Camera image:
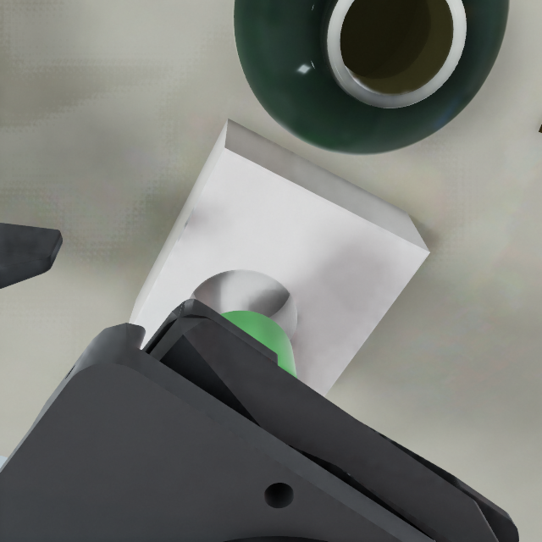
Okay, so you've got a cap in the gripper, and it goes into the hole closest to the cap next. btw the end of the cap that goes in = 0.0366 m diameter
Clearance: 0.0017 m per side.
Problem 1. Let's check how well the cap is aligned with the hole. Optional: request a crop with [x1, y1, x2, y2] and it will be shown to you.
[140, 160, 390, 410]
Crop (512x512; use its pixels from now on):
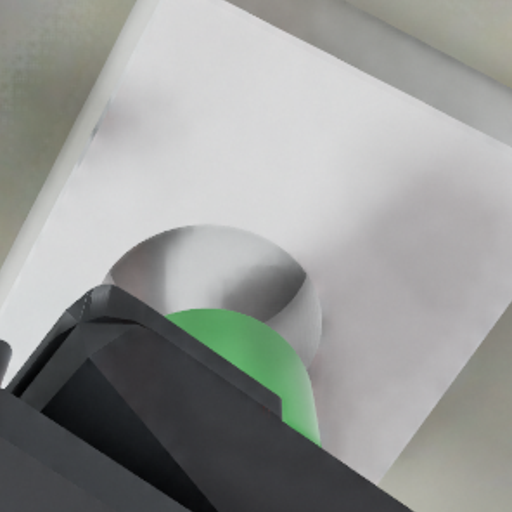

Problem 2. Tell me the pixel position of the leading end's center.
[206, 407]

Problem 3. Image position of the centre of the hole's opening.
[207, 325]

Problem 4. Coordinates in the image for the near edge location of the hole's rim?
[209, 224]

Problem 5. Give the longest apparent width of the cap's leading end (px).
215

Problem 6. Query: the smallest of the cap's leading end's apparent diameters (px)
195

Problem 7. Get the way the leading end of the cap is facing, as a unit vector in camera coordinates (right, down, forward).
[-0.04, -0.31, 0.95]

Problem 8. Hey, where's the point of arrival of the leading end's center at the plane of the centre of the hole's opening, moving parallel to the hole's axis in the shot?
[206, 371]

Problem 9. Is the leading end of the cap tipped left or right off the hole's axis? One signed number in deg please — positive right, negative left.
0.0

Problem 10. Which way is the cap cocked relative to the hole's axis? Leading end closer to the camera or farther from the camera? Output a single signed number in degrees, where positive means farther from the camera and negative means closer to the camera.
10.5

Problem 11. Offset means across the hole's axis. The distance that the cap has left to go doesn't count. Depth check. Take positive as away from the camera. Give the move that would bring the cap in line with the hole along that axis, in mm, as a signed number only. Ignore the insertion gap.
-9.6

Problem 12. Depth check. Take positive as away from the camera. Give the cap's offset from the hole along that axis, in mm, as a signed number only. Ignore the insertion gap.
+9.6
